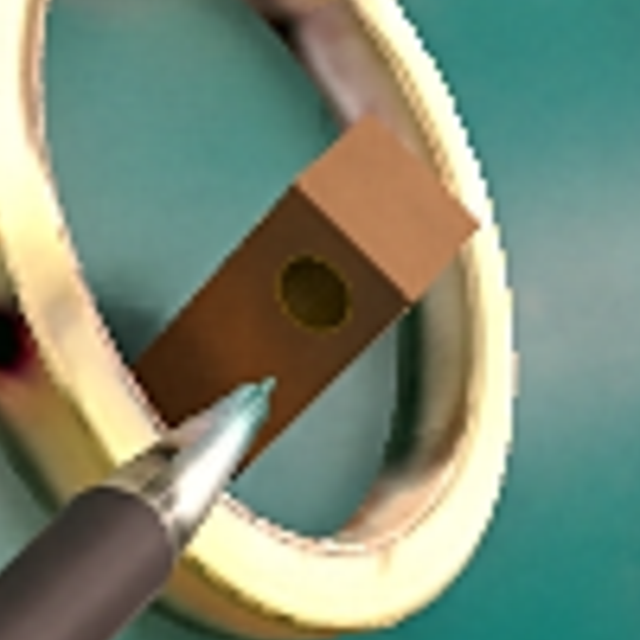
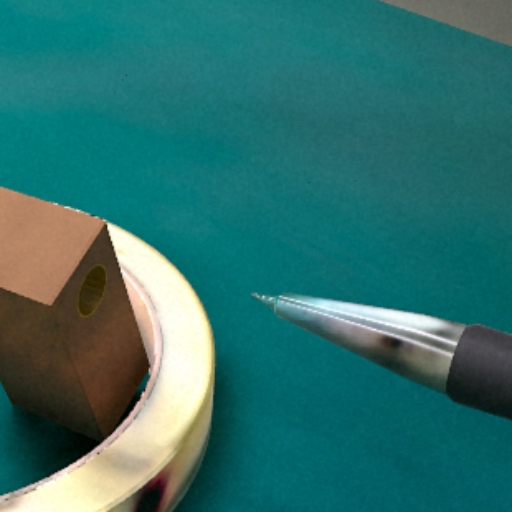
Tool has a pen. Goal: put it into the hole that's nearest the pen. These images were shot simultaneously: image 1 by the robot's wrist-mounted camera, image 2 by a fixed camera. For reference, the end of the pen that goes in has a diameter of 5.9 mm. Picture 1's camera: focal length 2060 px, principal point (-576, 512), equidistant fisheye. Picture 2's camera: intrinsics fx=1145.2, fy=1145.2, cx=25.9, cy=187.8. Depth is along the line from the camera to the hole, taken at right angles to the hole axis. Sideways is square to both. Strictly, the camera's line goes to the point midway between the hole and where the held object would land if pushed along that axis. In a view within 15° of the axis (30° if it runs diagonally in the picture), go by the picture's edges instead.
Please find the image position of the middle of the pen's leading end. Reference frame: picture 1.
(272, 381)
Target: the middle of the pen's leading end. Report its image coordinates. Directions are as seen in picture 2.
(251, 294)
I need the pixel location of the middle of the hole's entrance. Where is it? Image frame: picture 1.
(314, 294)
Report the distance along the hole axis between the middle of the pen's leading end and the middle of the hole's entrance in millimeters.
24.3 mm
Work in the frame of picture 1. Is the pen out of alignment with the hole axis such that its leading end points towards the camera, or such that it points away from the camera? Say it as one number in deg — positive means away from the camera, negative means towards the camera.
1
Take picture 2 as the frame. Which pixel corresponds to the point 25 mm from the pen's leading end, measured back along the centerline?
(448, 357)
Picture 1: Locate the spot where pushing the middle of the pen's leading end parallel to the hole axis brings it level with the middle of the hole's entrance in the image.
(384, 263)
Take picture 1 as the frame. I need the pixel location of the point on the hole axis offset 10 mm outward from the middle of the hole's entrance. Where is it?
(268, 340)
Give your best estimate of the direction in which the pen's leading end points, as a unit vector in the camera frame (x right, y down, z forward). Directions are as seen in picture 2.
[-0.82, -0.25, 0.51]
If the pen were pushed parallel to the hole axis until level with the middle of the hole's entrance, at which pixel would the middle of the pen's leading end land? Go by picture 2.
(89, 240)
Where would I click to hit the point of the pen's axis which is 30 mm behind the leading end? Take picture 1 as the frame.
(96, 564)
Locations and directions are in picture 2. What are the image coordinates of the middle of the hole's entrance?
(92, 290)
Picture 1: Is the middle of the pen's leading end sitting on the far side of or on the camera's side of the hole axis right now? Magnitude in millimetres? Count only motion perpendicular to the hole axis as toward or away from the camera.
Camera's side, 8.3 mm
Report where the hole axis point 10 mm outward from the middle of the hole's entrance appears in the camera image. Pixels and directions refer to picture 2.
(153, 312)
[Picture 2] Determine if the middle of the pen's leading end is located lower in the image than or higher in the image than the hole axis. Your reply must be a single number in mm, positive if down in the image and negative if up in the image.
-6.5
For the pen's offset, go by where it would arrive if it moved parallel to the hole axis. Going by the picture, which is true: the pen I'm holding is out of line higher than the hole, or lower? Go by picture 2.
higher
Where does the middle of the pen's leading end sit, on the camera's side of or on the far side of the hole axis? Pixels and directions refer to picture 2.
Camera's side
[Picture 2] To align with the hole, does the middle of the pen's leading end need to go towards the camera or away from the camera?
Away
